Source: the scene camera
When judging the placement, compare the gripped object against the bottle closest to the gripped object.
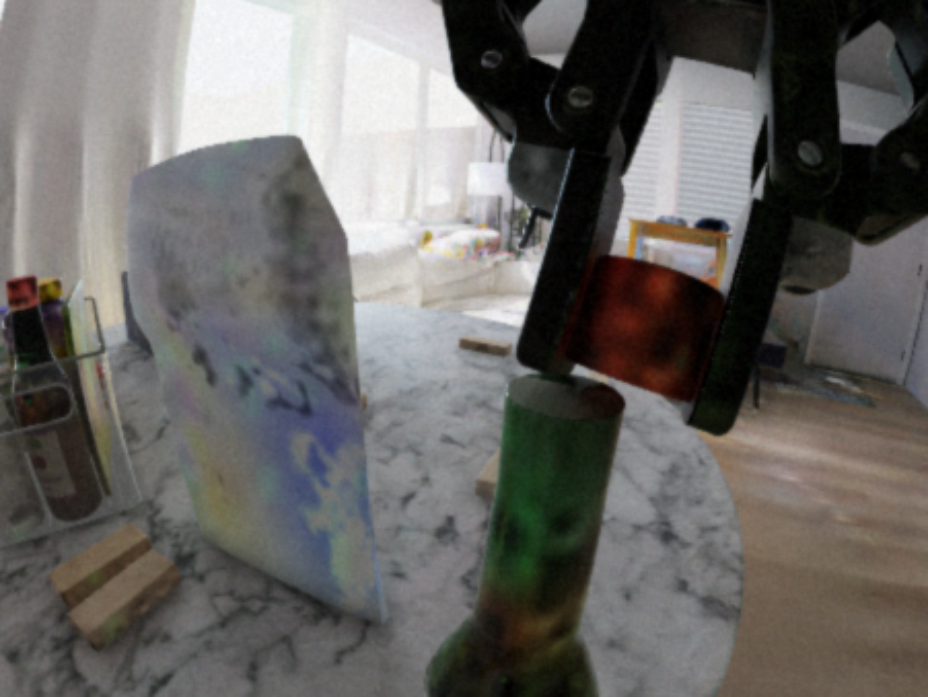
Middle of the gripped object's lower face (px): [630, 379]
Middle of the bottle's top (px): [565, 393]
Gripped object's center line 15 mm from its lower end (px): [657, 296]
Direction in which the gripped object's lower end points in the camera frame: [-0.29, 0.95, 0.13]
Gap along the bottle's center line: 3.9 mm
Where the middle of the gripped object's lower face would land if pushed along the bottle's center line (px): [627, 399]
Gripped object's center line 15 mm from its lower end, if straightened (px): [644, 293]
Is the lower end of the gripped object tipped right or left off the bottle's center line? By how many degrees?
Left, 10°
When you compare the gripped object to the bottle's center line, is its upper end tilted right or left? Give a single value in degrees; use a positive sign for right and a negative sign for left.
10
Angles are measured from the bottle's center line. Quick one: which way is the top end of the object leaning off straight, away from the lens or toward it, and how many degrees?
Away from the lens, 15°
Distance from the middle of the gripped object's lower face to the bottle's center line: 11.0 mm
